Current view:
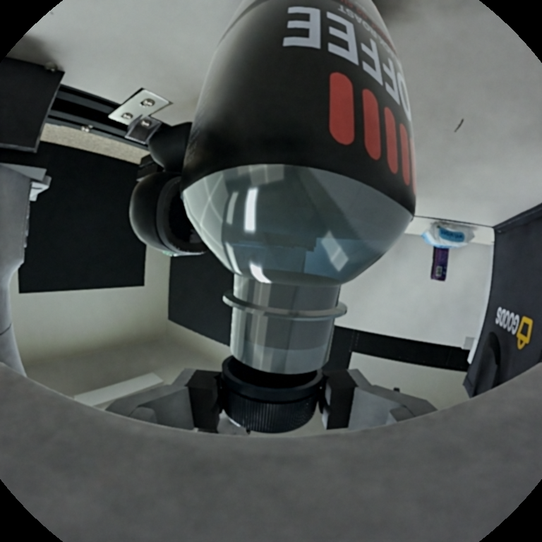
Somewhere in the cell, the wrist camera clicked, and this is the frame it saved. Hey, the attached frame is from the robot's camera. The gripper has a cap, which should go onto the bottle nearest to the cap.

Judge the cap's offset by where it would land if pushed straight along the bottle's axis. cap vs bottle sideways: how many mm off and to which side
1.8 mm, left

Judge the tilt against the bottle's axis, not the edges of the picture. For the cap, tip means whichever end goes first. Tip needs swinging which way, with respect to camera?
Toward the camera.

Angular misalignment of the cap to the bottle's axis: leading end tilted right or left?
Left

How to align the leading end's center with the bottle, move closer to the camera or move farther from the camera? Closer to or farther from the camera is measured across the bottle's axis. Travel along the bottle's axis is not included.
Closer

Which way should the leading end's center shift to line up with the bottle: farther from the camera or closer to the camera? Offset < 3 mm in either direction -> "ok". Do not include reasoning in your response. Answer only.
Closer

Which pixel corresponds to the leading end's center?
(272, 366)

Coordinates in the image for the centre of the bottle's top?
(279, 350)

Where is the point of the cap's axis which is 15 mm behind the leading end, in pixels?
(269, 399)

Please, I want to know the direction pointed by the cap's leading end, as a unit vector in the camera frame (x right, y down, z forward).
[0.08, -1.00, -0.01]

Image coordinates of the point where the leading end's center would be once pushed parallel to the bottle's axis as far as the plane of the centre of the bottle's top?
(275, 339)
